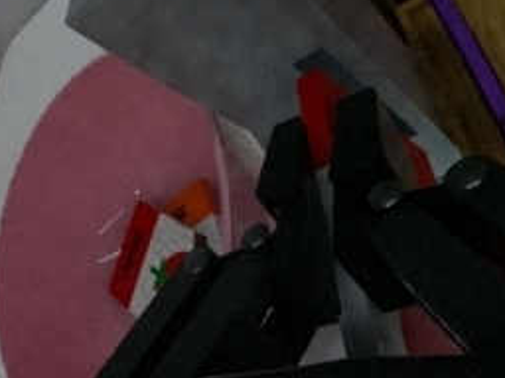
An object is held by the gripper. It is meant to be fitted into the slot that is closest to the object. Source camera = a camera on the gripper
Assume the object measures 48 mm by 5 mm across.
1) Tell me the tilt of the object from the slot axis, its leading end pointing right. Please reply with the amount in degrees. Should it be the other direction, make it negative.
4
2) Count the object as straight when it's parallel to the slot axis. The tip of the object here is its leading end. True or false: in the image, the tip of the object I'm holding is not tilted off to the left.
True
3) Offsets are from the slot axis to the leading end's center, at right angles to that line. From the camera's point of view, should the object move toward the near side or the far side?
Toward the far side.
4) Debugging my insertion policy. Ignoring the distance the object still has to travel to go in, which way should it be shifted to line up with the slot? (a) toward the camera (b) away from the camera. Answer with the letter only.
b
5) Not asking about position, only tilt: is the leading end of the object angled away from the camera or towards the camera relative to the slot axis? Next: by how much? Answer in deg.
2° away
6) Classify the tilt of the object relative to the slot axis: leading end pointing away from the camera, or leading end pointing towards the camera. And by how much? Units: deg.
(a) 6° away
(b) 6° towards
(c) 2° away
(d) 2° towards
c
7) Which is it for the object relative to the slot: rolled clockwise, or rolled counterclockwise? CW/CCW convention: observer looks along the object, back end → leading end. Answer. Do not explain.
counterclockwise
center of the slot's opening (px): (367, 106)
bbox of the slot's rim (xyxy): [291, 46, 418, 145]
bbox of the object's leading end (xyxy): [294, 66, 427, 160]
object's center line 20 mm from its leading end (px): (395, 207)
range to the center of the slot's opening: 10.2 cm
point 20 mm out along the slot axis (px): (395, 185)
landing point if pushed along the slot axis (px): (365, 102)
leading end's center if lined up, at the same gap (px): (374, 125)
